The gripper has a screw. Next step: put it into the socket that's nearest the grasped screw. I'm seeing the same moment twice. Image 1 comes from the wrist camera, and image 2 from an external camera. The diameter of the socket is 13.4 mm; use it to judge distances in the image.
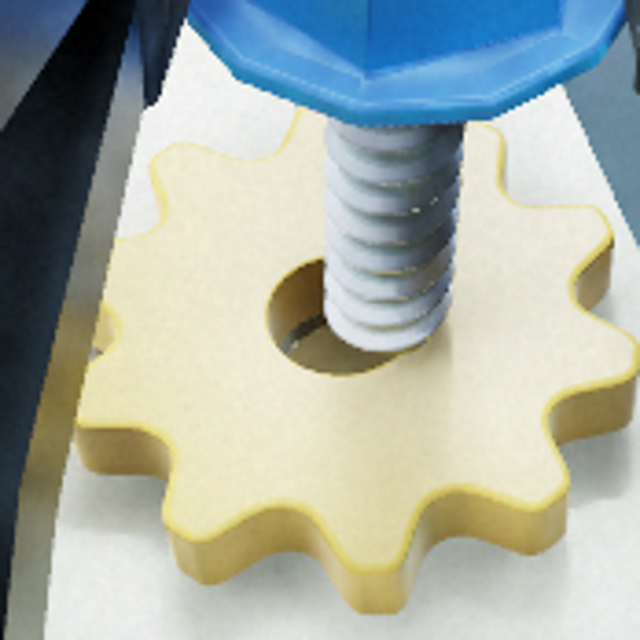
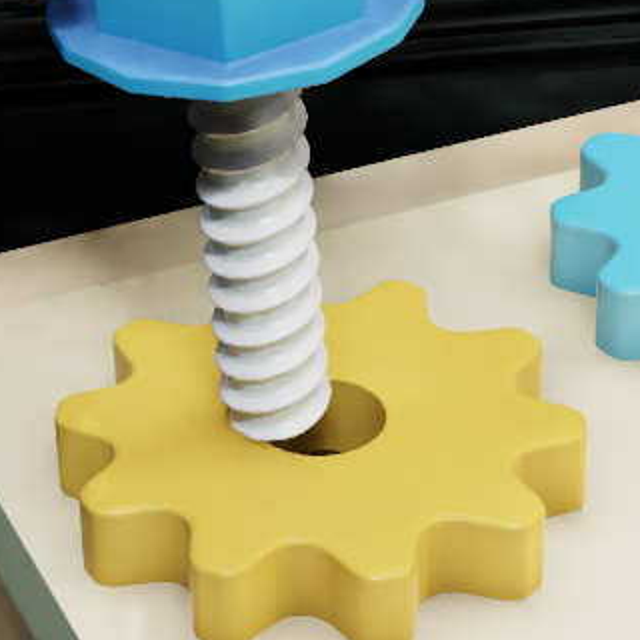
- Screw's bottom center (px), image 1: (387,307)
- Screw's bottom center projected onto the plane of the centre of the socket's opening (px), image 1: (388,312)
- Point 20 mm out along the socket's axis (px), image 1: (328,184)
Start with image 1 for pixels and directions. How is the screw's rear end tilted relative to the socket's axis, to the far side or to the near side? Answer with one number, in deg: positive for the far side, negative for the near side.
1
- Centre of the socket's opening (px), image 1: (342,313)
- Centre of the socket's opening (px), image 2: (319,415)
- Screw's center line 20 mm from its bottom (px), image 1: (392,173)
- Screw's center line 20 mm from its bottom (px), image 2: (262,248)
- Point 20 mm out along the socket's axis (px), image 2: (315,247)
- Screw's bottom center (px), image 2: (278,413)
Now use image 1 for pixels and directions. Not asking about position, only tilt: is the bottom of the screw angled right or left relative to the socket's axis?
Left
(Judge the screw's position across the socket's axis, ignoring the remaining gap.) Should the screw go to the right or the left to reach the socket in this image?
The left
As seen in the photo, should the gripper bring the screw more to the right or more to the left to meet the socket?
It should bring it more to the left.
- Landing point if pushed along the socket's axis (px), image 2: (278,420)
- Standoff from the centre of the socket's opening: 1 mm
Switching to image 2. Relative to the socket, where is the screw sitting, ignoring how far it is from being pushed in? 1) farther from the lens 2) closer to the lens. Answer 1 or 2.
2
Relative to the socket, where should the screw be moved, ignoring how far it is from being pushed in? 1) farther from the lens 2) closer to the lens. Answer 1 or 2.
1
